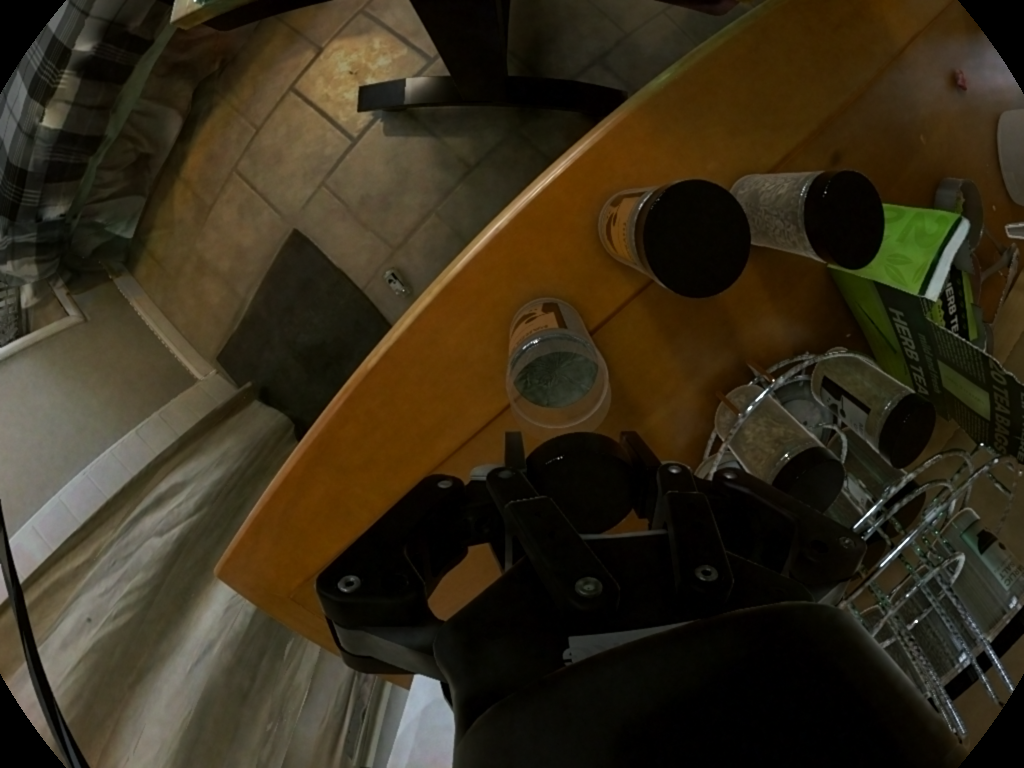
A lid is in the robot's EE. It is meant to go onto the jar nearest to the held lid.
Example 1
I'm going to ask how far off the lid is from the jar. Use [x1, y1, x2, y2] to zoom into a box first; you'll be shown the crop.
[410, 250, 710, 550]
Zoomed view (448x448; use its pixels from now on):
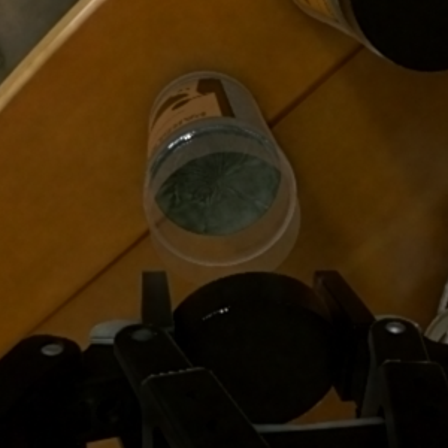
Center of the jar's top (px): x=220, y=201
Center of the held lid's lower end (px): x=248, y=341
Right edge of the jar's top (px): x=296, y=185
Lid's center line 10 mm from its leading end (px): x=253, y=367
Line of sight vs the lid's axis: 42 deg
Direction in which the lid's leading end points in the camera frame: [0.00, -0.46, 0.89]
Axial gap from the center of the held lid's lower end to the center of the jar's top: 0.0303 m
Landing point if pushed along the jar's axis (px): x=236, y=280

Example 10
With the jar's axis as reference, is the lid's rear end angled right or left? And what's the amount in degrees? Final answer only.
Right, 1 deg

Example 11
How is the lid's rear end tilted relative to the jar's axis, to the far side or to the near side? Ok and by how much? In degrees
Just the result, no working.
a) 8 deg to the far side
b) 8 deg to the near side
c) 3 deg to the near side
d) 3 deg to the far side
d

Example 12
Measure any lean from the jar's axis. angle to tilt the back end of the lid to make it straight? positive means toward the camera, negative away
+3°

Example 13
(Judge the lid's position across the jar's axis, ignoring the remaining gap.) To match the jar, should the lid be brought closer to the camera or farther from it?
Closer

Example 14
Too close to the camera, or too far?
Too far.
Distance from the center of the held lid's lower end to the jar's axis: 0.0268 m
